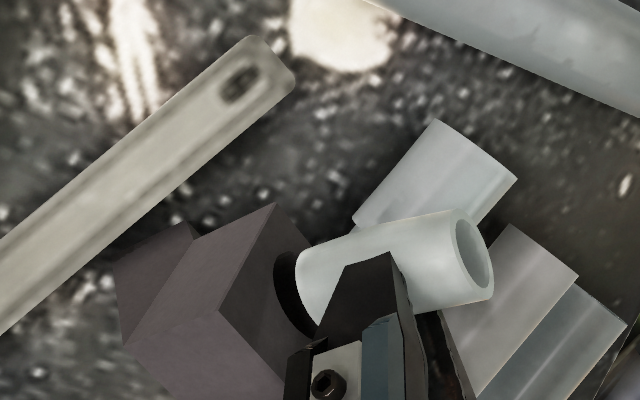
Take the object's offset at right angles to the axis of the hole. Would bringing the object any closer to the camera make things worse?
Yes

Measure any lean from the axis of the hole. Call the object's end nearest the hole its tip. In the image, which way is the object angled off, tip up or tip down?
Tip up

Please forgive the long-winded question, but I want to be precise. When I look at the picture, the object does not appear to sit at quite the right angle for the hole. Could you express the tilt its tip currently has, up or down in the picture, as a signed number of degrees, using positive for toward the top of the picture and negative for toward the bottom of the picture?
+5°
